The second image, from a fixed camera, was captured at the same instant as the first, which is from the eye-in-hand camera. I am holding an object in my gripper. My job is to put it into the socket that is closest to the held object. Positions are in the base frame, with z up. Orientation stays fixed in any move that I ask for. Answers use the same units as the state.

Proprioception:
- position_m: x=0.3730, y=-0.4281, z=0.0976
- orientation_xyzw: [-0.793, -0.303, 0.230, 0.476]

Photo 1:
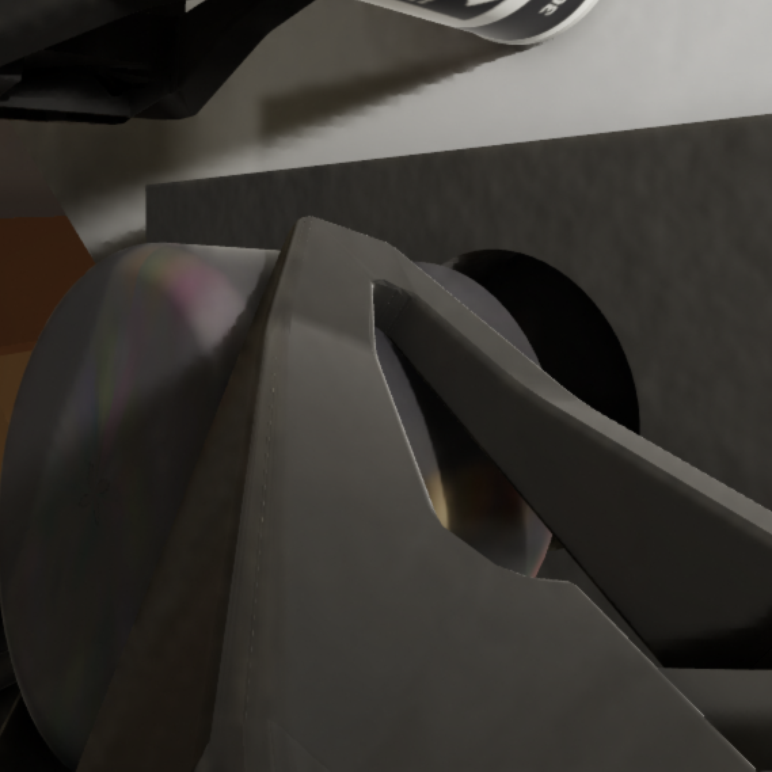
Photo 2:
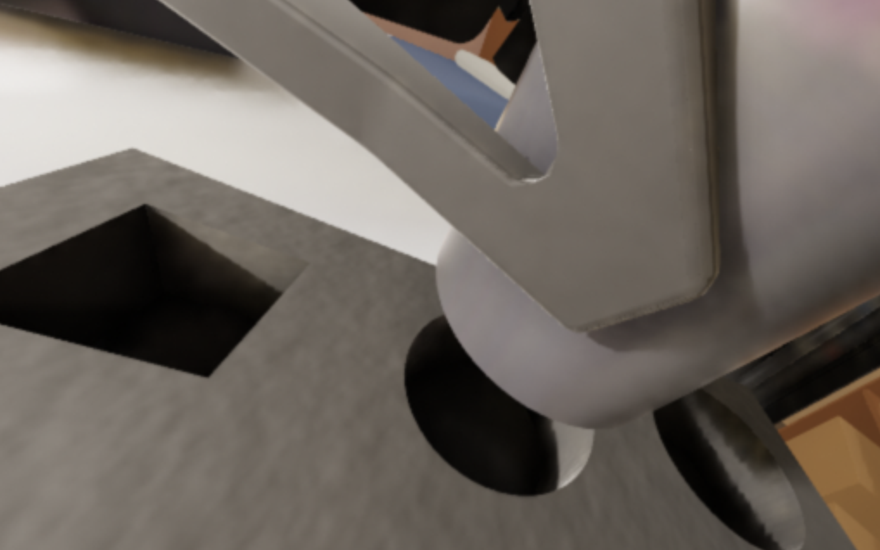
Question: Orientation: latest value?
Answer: [-0.793, -0.303, 0.230, 0.476]

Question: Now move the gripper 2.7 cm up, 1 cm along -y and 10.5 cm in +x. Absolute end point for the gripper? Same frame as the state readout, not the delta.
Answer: x=0.4780, y=-0.4381, z=0.1246

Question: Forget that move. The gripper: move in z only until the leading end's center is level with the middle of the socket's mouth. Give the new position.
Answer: x=0.3730, y=-0.4281, z=0.0661
